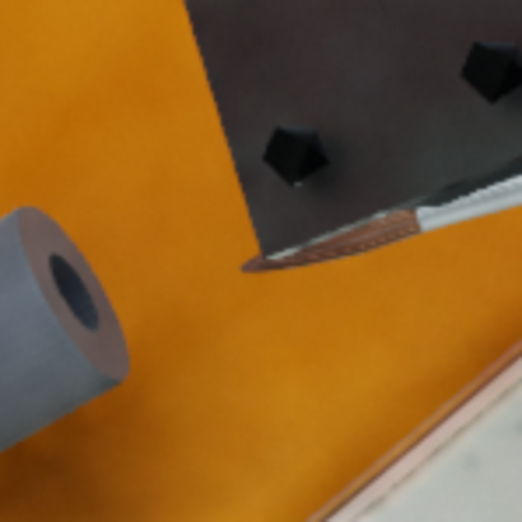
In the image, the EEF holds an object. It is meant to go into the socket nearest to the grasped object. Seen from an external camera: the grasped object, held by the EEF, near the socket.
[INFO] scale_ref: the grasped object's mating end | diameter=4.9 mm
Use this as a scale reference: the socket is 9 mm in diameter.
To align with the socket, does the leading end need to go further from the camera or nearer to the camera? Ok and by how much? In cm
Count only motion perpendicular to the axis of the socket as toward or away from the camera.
Nearer, 0.01 cm
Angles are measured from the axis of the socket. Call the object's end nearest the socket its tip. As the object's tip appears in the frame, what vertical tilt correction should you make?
Tip tilted down
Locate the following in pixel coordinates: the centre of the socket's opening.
x=74, y=292
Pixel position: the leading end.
x=240, y=269
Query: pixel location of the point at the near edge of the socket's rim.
x=63, y=298
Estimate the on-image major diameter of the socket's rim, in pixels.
89 px
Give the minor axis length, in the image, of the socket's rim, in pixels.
25 px
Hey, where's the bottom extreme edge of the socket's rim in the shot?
x=97, y=331
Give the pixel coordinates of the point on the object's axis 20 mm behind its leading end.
x=432, y=209
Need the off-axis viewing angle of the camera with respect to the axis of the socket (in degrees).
74 degrees
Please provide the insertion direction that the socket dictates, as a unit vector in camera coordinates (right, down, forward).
[-0.83, 0.50, 0.25]
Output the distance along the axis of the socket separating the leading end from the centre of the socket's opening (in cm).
1.61 cm
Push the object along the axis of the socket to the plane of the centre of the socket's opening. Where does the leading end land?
x=106, y=347
